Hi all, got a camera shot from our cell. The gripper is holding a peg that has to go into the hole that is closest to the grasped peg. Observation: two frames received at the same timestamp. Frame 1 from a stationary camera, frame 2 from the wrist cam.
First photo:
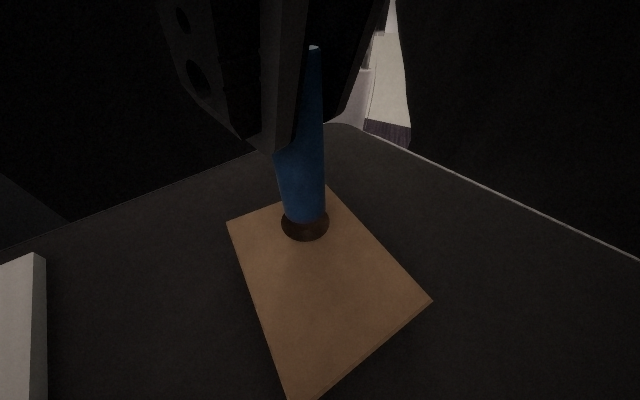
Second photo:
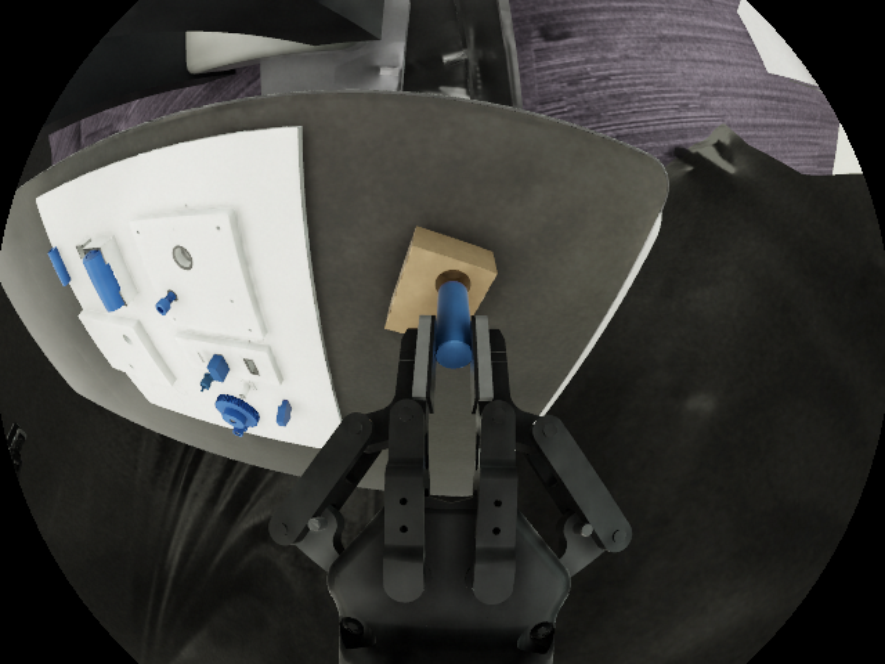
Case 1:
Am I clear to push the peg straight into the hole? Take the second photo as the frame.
Not yet. Swing the peg's rear end 6 degrees away from the camera, pivoting on its leading end. Then push it straight in.
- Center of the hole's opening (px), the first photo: (305, 220)
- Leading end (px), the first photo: (305, 209)
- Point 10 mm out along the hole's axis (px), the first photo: (305, 204)
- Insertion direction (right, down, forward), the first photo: [-0.04, 0.70, 0.72]
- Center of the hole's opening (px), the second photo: (452, 284)
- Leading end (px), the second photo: (452, 293)
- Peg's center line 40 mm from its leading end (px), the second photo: (453, 340)
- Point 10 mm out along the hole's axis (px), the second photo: (453, 295)
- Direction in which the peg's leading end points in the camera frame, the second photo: [0.02, -0.62, 0.78]
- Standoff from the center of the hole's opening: 7.6 mm
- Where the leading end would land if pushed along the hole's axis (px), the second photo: (452, 284)
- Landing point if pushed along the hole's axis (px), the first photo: (305, 221)

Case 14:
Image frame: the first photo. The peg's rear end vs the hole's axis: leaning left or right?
Left
